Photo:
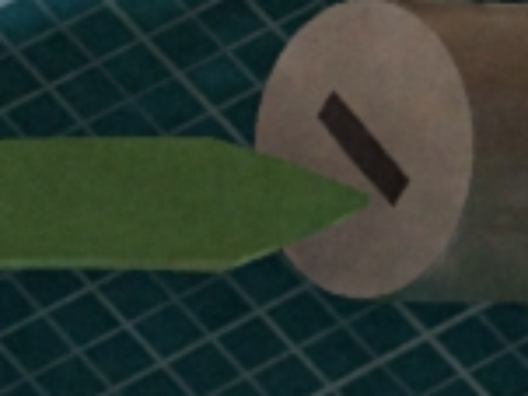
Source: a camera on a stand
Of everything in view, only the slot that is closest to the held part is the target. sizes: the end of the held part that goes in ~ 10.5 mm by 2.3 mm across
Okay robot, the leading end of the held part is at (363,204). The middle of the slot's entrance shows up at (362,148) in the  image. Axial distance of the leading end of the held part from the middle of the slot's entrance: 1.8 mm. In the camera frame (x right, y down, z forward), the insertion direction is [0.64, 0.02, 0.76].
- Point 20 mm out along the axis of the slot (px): (187,143)
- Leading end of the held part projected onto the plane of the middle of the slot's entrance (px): (378,204)
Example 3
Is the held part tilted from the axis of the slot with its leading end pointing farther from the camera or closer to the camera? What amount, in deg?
Closer, 11°
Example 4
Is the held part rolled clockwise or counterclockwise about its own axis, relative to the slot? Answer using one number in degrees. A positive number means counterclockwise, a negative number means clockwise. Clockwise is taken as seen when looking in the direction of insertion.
-27
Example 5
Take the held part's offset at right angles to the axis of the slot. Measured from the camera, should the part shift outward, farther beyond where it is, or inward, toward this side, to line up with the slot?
Outward
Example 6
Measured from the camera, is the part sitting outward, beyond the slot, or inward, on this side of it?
Inward
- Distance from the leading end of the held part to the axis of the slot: 5 mm
